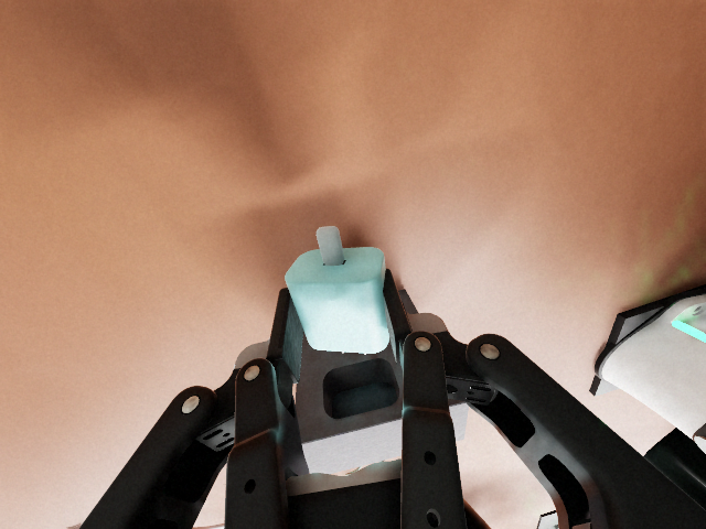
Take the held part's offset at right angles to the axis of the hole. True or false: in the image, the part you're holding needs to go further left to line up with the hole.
True

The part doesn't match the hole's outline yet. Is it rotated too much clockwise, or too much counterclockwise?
It's rotated too much clockwise.

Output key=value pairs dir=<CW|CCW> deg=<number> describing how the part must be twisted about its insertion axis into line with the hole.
dir=CCW deg=21

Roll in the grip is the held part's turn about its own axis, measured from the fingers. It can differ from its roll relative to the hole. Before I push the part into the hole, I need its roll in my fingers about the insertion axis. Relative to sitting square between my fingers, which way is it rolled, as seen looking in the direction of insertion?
Clockwise

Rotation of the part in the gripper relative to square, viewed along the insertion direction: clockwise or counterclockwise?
Clockwise

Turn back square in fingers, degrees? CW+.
-16°
